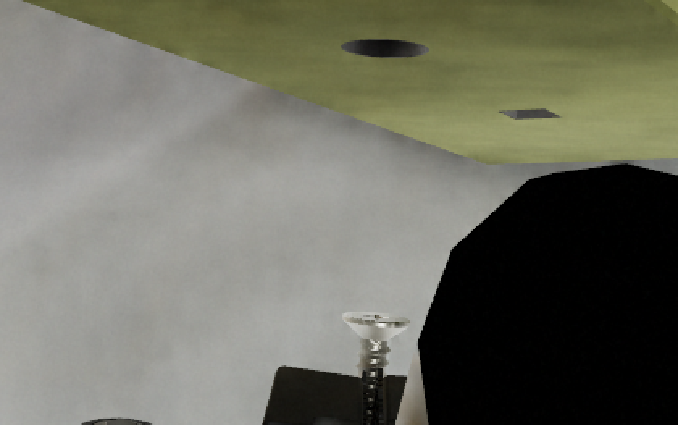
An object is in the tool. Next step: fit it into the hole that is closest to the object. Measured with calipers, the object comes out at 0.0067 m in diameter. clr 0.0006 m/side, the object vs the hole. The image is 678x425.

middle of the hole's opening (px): (385, 48)
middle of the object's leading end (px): (376, 316)
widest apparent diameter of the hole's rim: 81 px
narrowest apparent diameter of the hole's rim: 17 px
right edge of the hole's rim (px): (425, 50)
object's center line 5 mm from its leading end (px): (371, 367)
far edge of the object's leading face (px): (377, 312)
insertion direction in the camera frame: [0.03, -1.00, 0.08]
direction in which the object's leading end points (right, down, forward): [0.10, -0.99, -0.09]
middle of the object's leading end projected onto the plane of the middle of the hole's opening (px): (386, 53)
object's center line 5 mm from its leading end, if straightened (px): (375, 368)

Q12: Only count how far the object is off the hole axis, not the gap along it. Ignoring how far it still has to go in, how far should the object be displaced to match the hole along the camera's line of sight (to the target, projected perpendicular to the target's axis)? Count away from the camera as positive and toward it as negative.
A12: -2.2 mm

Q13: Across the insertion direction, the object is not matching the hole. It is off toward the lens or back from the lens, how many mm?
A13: Back from the lens, 2.2 mm.

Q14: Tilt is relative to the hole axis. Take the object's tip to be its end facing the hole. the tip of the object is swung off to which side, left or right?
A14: right

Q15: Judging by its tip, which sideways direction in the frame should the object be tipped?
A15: Left

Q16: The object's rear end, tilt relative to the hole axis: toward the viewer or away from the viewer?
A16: away

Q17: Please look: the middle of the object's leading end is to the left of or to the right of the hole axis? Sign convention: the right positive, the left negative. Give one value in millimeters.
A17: 0.1
